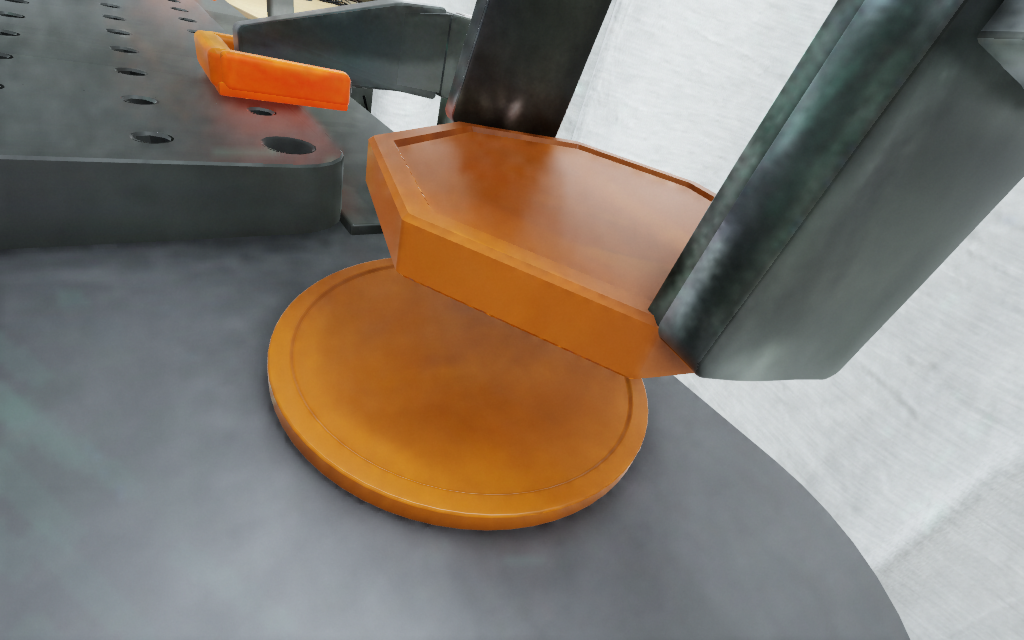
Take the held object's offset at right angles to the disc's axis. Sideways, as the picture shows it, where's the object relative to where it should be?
Too far right
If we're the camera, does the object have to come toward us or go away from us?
toward us
